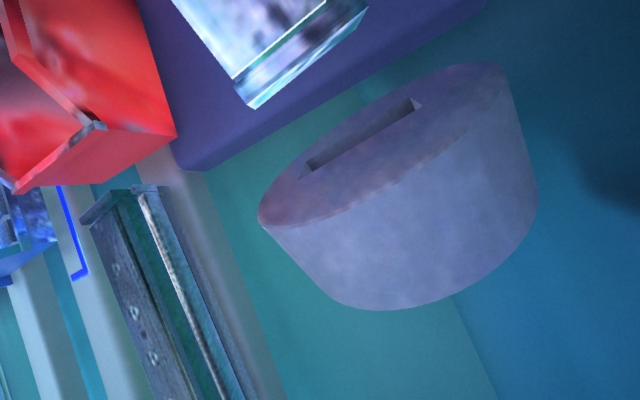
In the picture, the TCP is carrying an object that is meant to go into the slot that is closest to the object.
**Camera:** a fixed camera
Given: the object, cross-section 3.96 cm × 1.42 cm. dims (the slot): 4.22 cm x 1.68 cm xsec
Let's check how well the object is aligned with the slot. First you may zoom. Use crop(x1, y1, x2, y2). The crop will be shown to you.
crop(160, 0, 490, 330)
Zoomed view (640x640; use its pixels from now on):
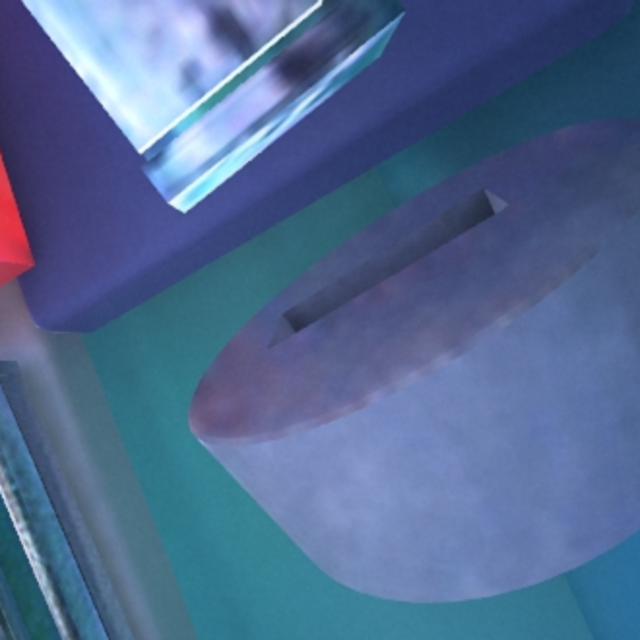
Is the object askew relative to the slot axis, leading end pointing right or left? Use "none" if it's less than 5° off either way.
none
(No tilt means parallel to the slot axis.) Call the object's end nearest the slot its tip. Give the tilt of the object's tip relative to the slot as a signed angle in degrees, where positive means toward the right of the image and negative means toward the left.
+2°
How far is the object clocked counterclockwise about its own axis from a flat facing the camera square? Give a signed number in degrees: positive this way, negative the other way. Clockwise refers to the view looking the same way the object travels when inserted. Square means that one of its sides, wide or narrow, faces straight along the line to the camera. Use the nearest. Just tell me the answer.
11
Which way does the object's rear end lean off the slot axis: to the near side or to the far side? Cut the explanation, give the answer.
far side
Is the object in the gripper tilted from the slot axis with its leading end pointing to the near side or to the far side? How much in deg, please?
near side, 6°
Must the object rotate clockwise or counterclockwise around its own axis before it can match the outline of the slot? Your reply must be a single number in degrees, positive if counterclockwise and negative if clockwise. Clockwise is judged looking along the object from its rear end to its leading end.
-18
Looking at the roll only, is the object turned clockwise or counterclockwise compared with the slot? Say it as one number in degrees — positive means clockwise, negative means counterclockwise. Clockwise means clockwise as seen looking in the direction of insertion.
-18
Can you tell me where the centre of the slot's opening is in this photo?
(374, 270)
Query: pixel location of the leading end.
(281, 123)
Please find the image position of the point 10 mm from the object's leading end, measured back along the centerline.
(238, 58)
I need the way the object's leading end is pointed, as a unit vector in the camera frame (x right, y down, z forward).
[0.59, 0.76, 0.27]
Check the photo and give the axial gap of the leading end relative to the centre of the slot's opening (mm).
26.1 mm
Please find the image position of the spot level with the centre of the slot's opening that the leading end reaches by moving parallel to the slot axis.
(372, 272)
